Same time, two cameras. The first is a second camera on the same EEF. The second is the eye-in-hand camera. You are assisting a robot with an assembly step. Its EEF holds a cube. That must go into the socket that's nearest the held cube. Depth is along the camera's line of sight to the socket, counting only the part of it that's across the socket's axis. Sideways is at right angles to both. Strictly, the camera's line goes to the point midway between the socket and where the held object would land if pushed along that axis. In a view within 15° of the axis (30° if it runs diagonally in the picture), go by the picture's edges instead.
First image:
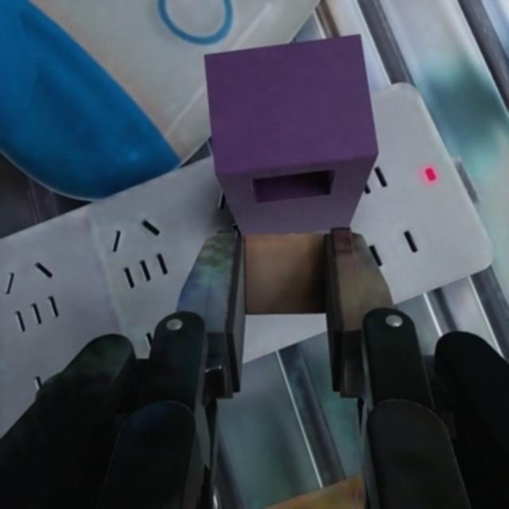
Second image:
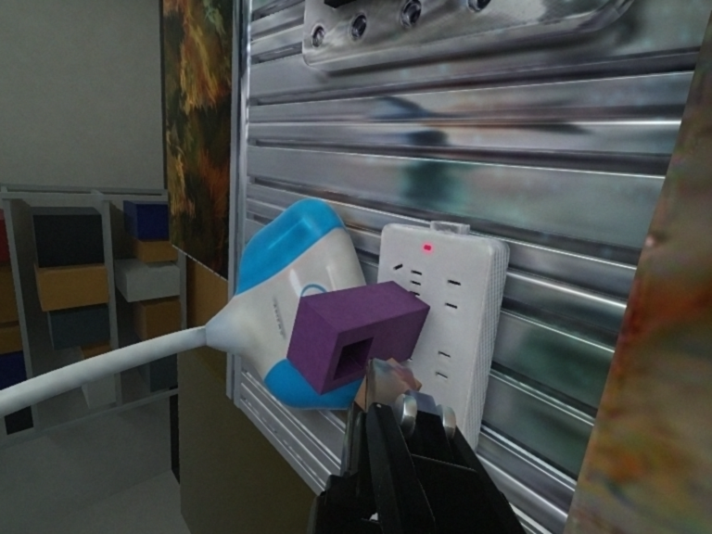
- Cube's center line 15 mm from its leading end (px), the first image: (285, 296)
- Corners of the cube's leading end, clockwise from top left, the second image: (367, 370), (392, 357), (378, 384), (353, 400)
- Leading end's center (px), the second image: (373, 378)
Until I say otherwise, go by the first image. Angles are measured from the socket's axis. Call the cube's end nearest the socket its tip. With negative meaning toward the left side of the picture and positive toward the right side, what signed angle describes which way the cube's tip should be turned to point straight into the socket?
-5°
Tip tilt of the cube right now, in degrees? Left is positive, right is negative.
-5°
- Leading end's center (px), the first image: (284, 238)
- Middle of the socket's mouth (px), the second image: (353, 358)
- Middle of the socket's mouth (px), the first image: (292, 187)
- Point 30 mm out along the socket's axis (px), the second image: (396, 399)
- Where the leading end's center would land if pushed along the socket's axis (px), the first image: (278, 192)
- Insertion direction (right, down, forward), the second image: [-0.64, -0.46, 0.62]
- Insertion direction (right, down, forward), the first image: [-0.10, -0.98, 0.19]
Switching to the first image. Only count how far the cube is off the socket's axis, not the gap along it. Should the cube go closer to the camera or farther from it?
Closer
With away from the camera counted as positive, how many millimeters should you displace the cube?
-3 mm
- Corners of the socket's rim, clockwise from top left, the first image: (249, 179), (335, 169), (330, 194), (255, 203)
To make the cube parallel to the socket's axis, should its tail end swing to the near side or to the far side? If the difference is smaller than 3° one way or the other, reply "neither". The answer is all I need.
Near side
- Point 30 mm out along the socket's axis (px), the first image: (306, 302)
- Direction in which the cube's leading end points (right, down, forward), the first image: [-0.01, -1.00, 0.09]
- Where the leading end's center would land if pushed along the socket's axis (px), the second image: (356, 362)
